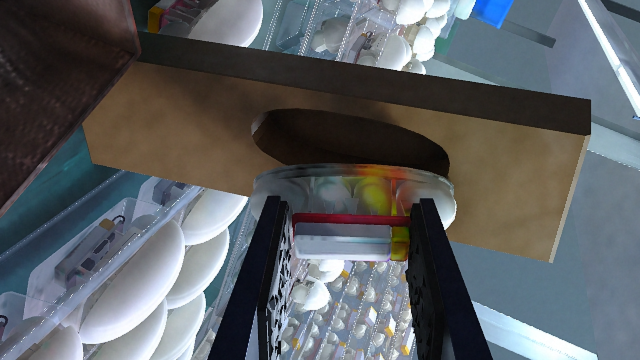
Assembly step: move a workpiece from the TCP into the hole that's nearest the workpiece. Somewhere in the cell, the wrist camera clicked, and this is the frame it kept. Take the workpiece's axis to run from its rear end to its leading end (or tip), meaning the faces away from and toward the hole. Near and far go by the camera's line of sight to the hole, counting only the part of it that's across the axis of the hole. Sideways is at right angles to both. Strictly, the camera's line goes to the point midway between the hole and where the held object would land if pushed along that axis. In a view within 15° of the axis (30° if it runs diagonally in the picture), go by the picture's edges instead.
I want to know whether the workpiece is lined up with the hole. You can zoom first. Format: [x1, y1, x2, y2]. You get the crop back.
[150, 10, 500, 360]
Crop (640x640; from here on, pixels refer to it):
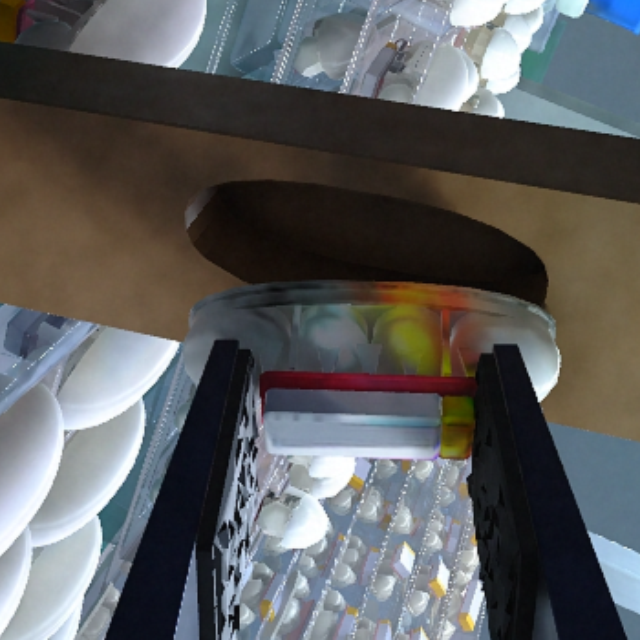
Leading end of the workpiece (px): (370, 327)
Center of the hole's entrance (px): (358, 253)
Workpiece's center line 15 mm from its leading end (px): (368, 397)
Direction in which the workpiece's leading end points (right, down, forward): [0.06, -0.72, 0.69]
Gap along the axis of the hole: 8.3 mm
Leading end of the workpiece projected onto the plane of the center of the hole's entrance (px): (384, 298)
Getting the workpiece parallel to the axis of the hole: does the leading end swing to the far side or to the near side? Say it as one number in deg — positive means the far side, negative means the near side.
4
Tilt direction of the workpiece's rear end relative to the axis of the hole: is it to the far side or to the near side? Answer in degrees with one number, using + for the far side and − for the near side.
4
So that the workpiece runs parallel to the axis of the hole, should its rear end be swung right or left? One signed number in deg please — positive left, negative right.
17
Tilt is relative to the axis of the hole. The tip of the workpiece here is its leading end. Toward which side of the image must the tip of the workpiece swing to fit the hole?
Right
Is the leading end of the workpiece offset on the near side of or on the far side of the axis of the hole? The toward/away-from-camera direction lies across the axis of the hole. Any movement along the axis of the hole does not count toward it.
Far side
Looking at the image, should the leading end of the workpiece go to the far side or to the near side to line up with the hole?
Near side
